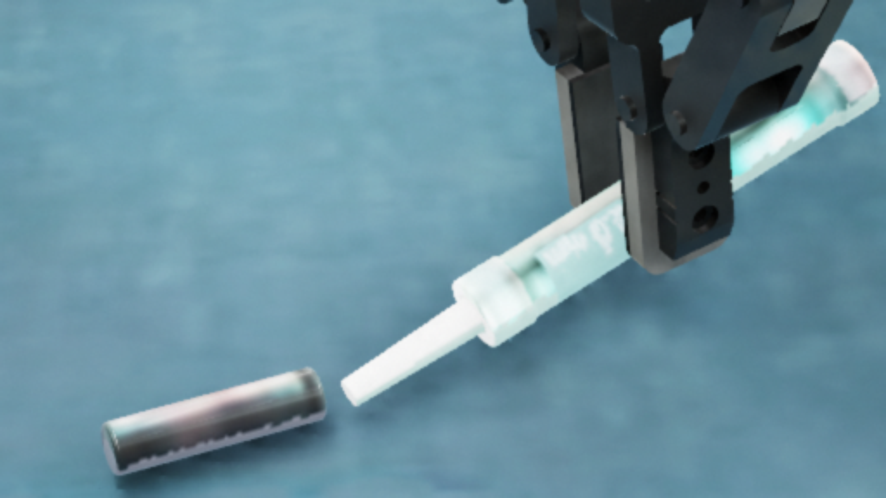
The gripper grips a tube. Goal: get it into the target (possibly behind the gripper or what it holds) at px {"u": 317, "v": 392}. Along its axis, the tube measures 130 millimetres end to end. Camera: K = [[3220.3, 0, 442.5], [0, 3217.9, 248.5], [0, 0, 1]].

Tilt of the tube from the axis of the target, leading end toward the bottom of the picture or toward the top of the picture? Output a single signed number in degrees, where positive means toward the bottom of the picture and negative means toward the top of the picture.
+16.7
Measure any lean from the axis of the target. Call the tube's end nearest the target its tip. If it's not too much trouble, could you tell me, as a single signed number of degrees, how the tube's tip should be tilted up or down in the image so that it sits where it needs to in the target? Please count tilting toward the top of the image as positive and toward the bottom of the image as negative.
+16.7°
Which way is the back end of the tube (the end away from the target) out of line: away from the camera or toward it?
Toward it
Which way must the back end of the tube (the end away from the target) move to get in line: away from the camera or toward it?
Away from the camera
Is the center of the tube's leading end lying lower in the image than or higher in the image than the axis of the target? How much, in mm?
1.9 mm lower
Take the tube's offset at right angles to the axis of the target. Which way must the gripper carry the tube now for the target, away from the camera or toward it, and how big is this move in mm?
Away from the camera, 2.8 mm.
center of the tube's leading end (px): (348, 393)
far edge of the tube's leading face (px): (345, 394)
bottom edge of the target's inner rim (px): (323, 415)
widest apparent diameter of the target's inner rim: 45 px
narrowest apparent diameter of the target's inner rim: 13 px
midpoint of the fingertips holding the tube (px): (649, 198)
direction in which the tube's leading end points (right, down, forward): [-0.82, 0.51, -0.24]
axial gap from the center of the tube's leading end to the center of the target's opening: 5.5 mm
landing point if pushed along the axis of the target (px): (323, 400)
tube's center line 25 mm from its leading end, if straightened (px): (461, 362)
